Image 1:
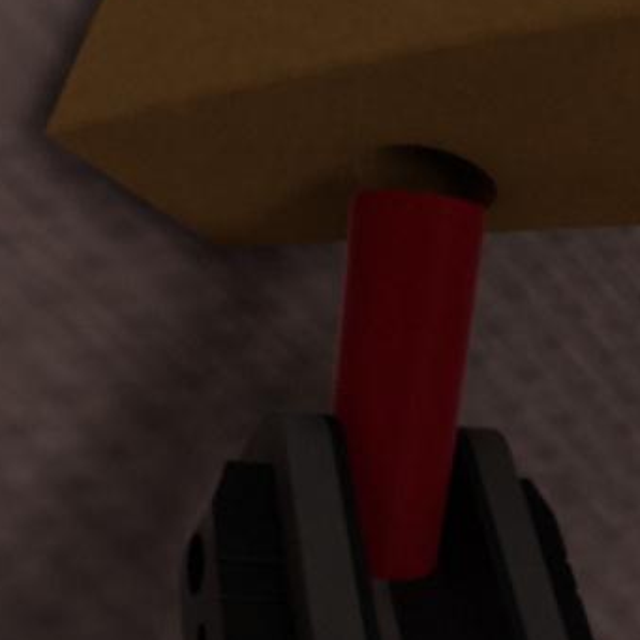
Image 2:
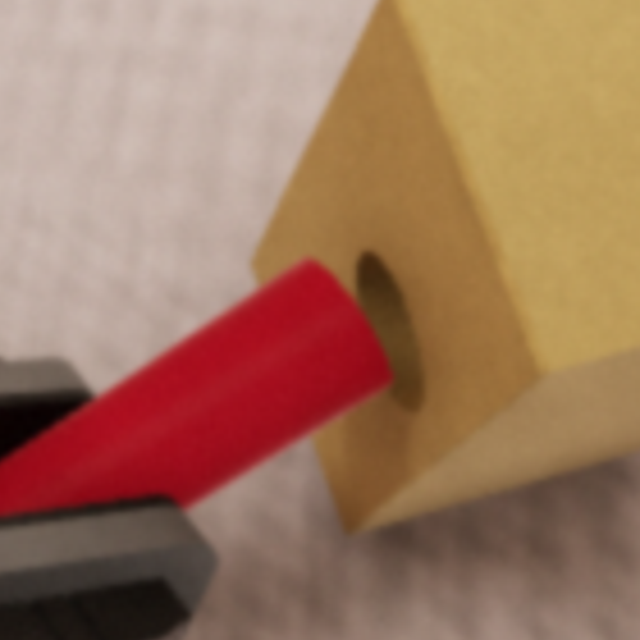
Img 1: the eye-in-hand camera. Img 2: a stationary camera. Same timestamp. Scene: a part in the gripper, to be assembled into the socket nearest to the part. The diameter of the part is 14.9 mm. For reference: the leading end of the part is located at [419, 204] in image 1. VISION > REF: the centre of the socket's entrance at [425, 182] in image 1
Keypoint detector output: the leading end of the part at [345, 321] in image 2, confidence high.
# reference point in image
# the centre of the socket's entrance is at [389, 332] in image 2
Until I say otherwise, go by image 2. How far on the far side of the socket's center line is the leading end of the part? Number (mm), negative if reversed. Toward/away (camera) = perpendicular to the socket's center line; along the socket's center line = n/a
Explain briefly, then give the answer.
Image 2: leading end at [345, 321], socket at [389, 332]
Image 1: leading end at [419, 204], socket at [425, 182]
Let g be the gap along the axis, d the offset away from image 2's camera, and s the offset downward in image 2
s ≈ -2.2 mm
In image 2 it looks 3.7 mm out along the axis: 0.96 g + 0.28 d = 3.7
In image 1 it looks -0.2 mm across the axis (right is positive): -0.9 d + 0.43 s = -0.2
Solving: g = 4.1 mm, d = -0.8 mm
=> -0.8
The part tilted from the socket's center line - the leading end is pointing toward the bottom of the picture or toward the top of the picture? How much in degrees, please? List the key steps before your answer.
Leading end at [345, 321]
30 mm back along its center line: [88, 487]
If it were straight, that would be at [52, 405]
The difference has a component of 89.1 px toward the bottom of the picture
At about 10.4 px/mm, that's 89.1 / 10.4 = 8.6 mm
Its rear end leans asin(8.6 / 30) = 17° that way, so its leading end points toward the top of the picture
=> 17° up
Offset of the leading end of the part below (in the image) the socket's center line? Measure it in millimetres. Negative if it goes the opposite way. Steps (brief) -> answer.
Leading end at [345, 321], socket at [389, 332]
Gap along the axis ≈ 4.0 mm
Pushed straight in, it lands at [384, 310]
Its miss has a component of 22.1 px toward the top of the picture
Scale that way ≈ 10.23 px/mm
Offset = 22.1 / 10.23 = 2.2 mm
=> -2.2
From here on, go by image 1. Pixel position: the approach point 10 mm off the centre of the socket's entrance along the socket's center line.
[407, 261]
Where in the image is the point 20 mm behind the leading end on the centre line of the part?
[398, 385]
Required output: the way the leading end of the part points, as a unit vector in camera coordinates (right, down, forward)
[0.12, -0.99, 0.05]
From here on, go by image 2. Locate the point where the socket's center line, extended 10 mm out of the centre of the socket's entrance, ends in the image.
[292, 360]
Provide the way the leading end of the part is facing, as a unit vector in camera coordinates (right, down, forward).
[0.84, -0.53, 0.08]
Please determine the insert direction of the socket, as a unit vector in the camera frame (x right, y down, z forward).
[0.96, -0.27, 0.07]
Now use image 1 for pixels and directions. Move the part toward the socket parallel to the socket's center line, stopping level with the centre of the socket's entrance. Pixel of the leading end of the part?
[426, 172]
